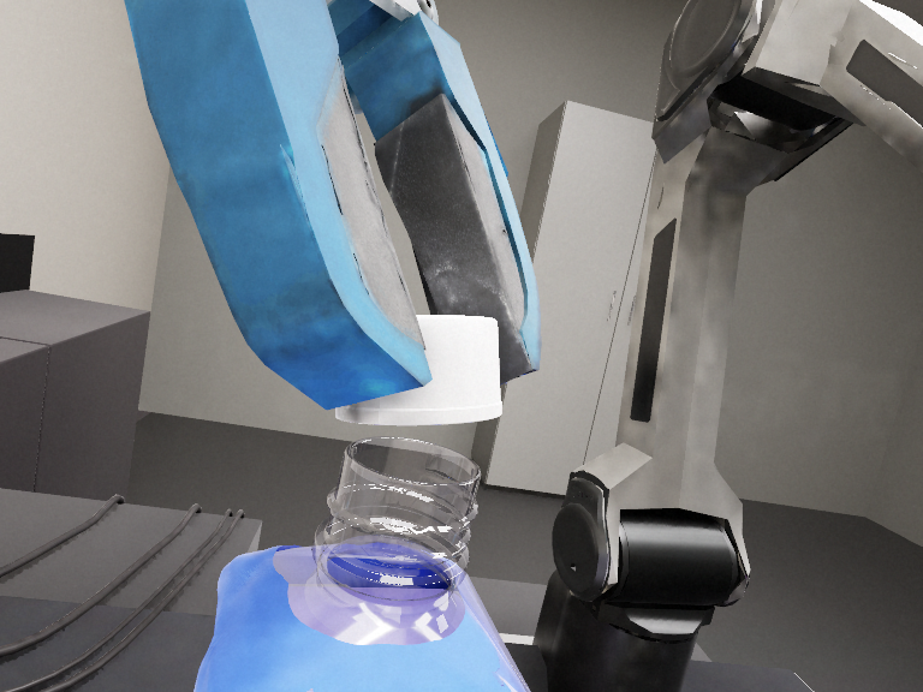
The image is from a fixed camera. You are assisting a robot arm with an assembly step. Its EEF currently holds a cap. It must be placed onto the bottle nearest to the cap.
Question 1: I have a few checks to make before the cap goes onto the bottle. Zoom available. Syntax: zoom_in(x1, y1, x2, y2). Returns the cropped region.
zoom_in(310, 290, 590, 570)
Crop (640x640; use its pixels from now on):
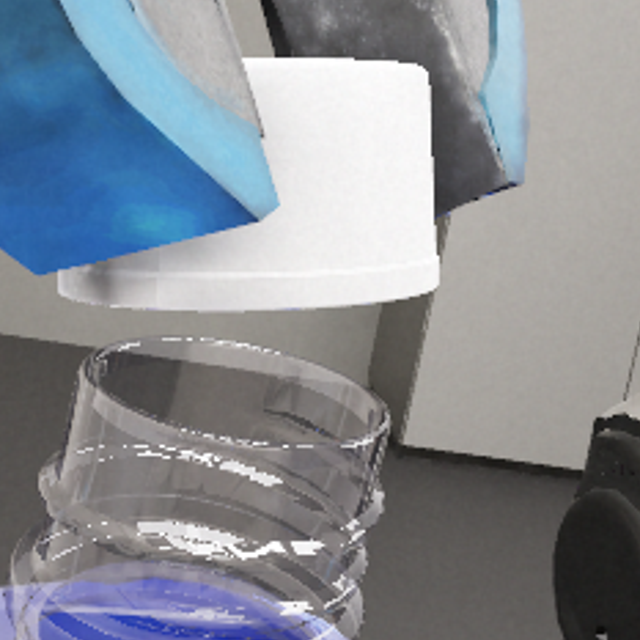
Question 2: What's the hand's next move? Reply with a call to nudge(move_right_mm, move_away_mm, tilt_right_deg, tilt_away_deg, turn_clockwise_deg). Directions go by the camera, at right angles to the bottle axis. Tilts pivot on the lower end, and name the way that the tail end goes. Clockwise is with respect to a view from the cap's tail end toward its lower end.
nudge(0.8, -2.7, 11, -8, 0)
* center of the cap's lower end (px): (250,285)
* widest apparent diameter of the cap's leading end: 379 px
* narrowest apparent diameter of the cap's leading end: 45 px
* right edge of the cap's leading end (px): (438,283)
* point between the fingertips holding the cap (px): (314,246)
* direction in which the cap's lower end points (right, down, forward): [0.01, 1.00, -0.01]
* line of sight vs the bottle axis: 71°
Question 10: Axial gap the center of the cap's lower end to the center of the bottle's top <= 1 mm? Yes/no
no
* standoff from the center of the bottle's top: 10.0 mm
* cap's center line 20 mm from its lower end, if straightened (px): (285,105)
